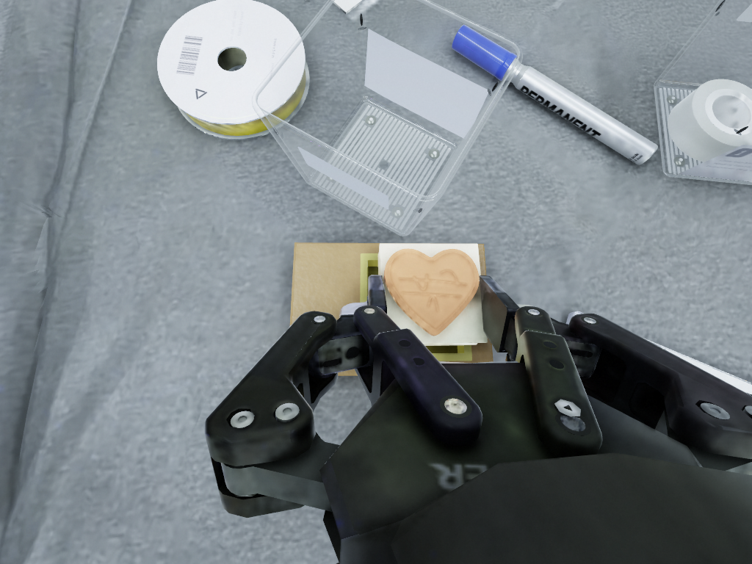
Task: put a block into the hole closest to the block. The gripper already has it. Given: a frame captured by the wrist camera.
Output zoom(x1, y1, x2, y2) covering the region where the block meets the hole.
zoom(300, 210, 480, 390)
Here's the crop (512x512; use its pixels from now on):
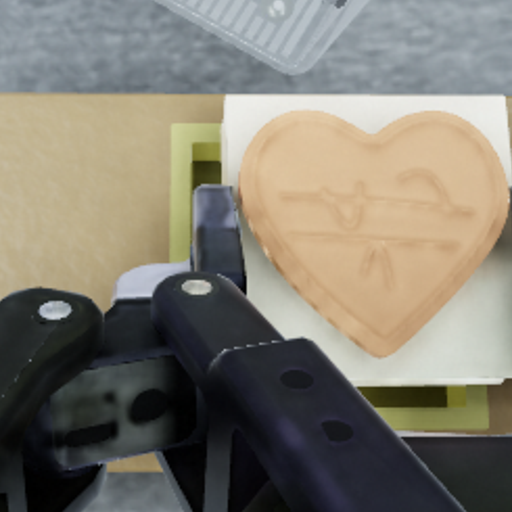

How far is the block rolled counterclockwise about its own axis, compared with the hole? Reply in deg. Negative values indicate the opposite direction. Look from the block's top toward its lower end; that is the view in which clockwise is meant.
1

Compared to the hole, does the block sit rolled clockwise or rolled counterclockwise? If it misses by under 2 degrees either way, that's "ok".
ok

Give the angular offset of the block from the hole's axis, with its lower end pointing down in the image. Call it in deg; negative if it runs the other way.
2

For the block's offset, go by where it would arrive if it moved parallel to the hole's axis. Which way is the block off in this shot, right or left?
It's off to the right.

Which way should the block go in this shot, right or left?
It should go left.

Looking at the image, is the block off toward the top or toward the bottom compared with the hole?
It's off toward the top of the image.

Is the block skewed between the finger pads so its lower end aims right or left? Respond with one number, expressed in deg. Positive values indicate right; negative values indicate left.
0

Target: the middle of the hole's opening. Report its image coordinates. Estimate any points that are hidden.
(325, 271)

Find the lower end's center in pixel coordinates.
(355, 252)

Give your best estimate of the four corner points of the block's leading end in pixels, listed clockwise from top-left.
(220, 127), (475, 127), (498, 384), (224, 387)

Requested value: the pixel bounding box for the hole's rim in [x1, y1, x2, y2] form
[190, 142, 466, 408]

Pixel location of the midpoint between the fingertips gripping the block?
(363, 229)

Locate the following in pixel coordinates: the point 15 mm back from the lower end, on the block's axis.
(371, 234)

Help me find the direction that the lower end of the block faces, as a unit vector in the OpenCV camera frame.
[-0.04, 0.26, 0.97]

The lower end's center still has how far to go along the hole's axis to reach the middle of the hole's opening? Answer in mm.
Hard to tell from nearly end-on: probably 0 to 4 mm. A side view would settle it.

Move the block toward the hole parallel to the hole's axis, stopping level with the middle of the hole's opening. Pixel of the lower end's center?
(353, 253)

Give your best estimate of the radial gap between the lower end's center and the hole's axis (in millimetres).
6.7
